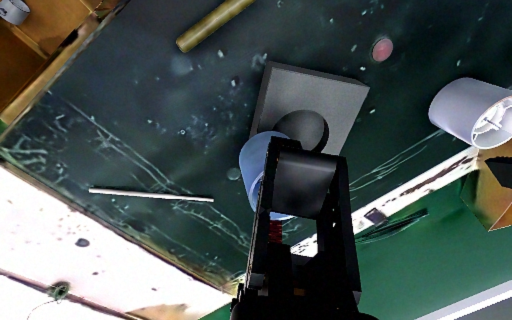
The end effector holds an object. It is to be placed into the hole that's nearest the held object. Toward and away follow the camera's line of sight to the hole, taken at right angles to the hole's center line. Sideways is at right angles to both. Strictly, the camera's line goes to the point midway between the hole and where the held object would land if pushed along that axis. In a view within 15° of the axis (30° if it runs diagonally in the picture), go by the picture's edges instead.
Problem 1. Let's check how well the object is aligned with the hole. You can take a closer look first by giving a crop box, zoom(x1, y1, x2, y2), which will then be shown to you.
zoom(160, 70, 370, 280)
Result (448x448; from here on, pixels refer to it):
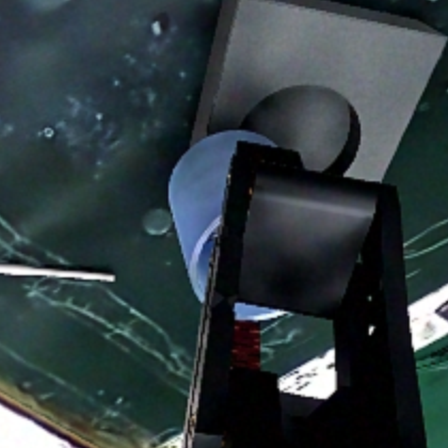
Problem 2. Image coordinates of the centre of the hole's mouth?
(297,146)
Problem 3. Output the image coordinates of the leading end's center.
(229,187)
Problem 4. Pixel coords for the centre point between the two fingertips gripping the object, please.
(247,227)
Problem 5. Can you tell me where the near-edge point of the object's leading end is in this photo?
(204,137)
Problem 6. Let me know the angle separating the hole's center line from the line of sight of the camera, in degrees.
33°
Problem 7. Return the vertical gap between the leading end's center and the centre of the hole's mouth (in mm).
11.7 mm
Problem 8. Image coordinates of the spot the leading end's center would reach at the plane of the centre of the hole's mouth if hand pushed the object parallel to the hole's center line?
(225,174)
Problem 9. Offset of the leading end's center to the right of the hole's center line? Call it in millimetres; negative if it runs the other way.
-35.5
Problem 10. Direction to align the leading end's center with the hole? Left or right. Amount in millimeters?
right, 35.5 mm
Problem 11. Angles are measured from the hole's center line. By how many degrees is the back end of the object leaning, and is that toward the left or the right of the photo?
6°, toward the right.
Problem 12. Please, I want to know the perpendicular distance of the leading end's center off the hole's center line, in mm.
35.5 mm
